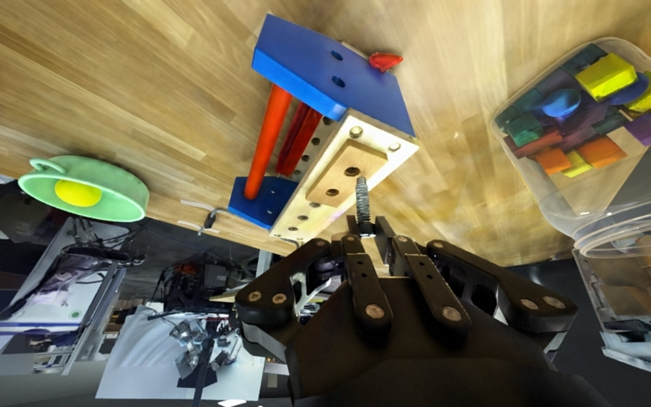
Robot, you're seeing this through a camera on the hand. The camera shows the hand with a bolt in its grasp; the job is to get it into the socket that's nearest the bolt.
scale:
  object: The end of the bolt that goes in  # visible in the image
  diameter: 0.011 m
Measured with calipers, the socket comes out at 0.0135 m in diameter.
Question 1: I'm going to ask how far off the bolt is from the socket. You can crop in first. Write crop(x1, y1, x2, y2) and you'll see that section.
crop(320, 130, 420, 230)
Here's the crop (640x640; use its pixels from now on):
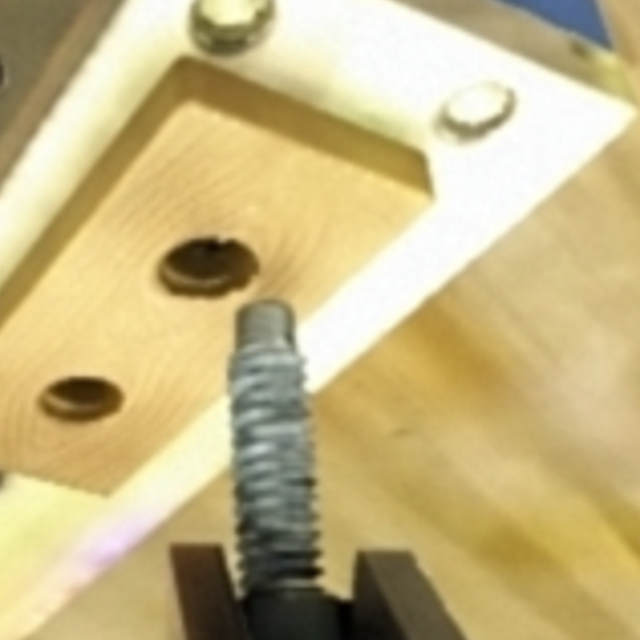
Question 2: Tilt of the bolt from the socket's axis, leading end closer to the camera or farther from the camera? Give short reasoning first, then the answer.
If it were straight, the bolt would be seen about 53° from end-on
It's seen about 67° from end-on
Its rear end leans 67 - 53 = 14° farther from the camera, so its leading end points closer to the camera
Final answer: Closer
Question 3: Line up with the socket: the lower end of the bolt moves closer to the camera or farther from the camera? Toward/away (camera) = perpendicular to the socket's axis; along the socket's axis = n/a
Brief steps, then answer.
Leading end at (263, 310), socket at (207, 270)
Gap along the axis ≈ 4.7 mm
Pushed straight in, it lands at (260, 283)
Its miss has a component of 19.8 px farther from the camera
Scale that way ≈ 4.49 px/mm
Offset = 19.8 / 4.49 = 4.4 mm
Final answer: Closer
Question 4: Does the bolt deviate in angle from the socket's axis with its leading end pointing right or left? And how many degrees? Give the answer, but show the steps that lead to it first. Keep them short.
Leading end at (263, 310)
30 mm back along its center line: (277, 519)
If it were straight, that would be at (286, 498)
The difference has a component of 11.1 px left
At about 7.83 px/mm, that's 11.1 / 7.83 = 1.4 mm
Its rear end leans asin(1.4 / 30) = 3° that way, so its leading end points right
Final answer: Right, 3 degrees
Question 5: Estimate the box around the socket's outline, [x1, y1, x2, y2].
[158, 237, 256, 300]
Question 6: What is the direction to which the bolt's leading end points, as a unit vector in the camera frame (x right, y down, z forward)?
[-0.01, -0.96, 0.29]
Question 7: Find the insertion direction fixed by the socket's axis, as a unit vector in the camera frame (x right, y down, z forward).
[-0.01, -0.86, 0.51]
